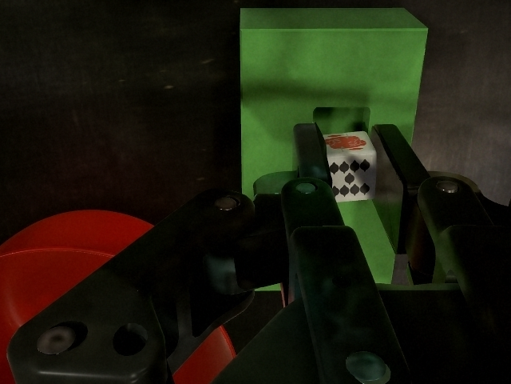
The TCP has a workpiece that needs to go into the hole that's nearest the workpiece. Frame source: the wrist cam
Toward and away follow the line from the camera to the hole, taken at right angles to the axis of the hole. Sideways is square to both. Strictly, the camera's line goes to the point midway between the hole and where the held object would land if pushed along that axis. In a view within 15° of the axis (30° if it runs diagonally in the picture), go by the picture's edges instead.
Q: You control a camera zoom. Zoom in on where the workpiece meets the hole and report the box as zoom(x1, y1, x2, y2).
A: zoom(250, 70, 390, 210)
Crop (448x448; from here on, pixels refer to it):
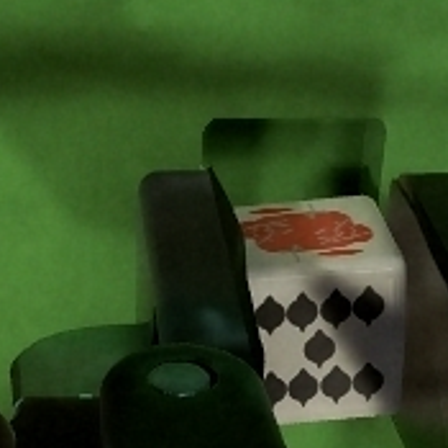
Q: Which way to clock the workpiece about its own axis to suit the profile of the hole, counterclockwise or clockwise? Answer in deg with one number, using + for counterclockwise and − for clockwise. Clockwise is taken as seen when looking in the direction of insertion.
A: -5
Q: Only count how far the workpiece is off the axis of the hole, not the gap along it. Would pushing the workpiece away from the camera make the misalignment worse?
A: Yes
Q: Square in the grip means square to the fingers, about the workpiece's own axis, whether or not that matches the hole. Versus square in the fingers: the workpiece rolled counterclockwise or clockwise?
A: counterclockwise
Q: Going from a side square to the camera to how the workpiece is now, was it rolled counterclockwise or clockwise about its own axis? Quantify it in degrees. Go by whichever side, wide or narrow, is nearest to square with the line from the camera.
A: 16° clockwise
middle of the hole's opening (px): (288, 203)
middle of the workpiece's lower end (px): (291, 273)
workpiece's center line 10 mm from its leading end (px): (307, 319)
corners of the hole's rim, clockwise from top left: (202, 118), (387, 117), (370, 284), (193, 286)
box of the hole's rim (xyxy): [193, 117, 387, 286]
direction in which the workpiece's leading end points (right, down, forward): [-0.02, -0.48, 0.88]
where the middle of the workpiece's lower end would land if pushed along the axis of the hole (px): (274, 225)
